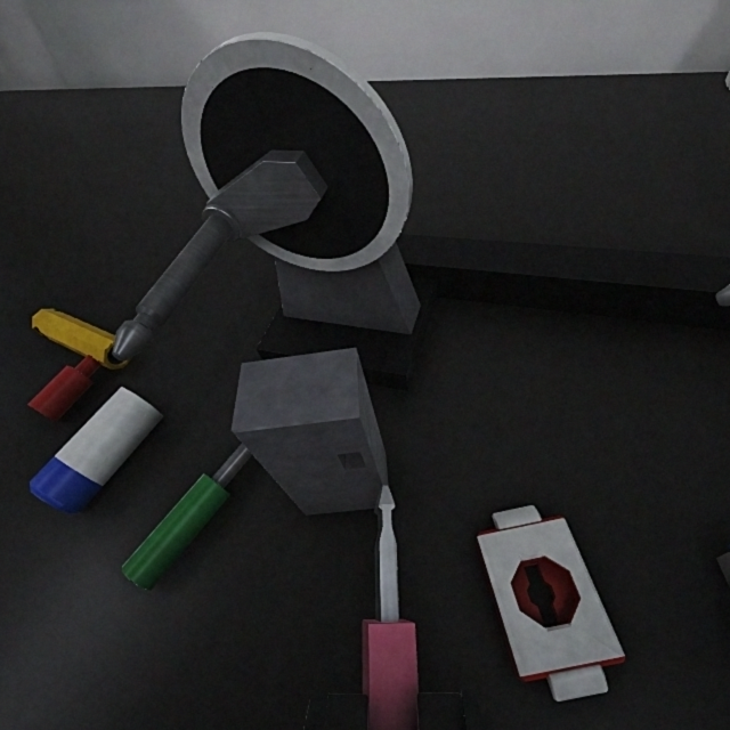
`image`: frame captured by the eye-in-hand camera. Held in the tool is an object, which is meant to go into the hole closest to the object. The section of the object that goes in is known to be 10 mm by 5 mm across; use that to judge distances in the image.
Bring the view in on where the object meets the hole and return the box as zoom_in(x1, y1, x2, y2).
zoom_in(310, 410, 520, 620)
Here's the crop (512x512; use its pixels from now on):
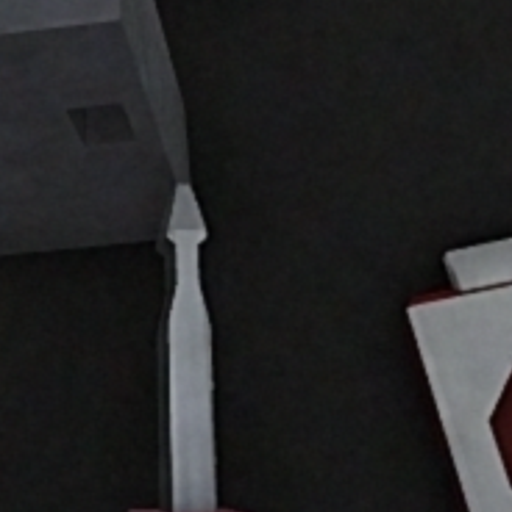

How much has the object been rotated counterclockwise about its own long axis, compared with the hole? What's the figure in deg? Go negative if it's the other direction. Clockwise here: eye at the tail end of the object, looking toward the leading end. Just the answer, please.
-15

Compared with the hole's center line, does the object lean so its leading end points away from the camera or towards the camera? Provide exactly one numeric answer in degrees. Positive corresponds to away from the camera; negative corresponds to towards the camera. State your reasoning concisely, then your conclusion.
If it were straight, the object would be seen about 70° from end-on
It's seen about 78° from end-on
Its tail end leans 78 - 70 = 8° away from the camera, so its leading end points towards the camera
Answer: -8

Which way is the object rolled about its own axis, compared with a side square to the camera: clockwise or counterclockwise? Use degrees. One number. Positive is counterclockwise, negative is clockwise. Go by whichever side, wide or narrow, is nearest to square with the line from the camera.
-8
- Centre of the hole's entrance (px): (102, 125)
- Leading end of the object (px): (179, 188)
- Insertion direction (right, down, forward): [-0.05, -0.80, 0.60]
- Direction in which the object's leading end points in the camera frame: [0.00, -0.88, 0.47]
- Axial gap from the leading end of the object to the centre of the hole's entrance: 9.4 mm
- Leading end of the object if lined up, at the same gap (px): (104, 194)
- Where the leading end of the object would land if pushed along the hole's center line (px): (174, 120)
